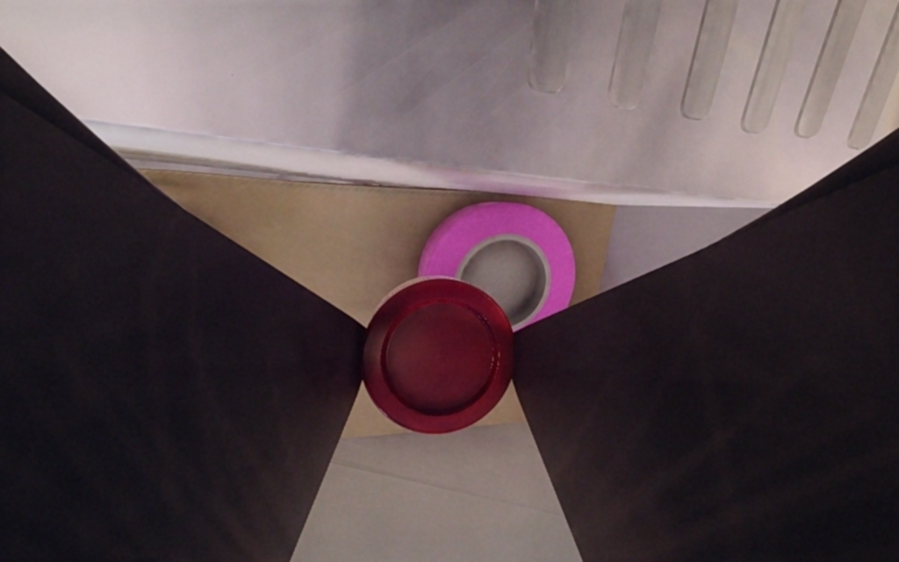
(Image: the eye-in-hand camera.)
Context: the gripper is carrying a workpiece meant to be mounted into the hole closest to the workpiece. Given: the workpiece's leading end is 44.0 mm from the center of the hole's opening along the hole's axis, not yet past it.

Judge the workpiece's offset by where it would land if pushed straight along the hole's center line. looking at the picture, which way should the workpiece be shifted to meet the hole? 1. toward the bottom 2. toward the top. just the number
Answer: 2
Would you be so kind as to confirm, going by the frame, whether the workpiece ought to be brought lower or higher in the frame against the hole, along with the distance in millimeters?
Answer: Higher, 4 mm
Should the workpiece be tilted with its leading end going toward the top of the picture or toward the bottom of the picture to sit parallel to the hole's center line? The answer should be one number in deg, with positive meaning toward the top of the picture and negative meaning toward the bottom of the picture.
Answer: 13
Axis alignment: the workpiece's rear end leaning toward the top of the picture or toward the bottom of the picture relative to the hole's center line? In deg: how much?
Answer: up, 13 degrees
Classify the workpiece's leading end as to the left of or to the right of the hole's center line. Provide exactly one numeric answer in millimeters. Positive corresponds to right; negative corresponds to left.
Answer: -42
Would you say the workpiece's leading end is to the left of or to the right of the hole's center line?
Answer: left
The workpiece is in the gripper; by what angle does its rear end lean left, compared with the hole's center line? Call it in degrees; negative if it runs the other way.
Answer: 3
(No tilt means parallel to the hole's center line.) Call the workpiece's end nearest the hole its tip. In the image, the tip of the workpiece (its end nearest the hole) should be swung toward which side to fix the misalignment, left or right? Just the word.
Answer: left
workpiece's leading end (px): [434, 342]
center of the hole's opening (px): [503, 285]
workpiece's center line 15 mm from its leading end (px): [440, 355]
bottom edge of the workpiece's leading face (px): [437, 408]
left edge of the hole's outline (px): [459, 288]
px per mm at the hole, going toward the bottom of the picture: 1.9
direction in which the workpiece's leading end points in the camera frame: [-0.16, -0.04, 0.99]
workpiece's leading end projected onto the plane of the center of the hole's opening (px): [419, 300]
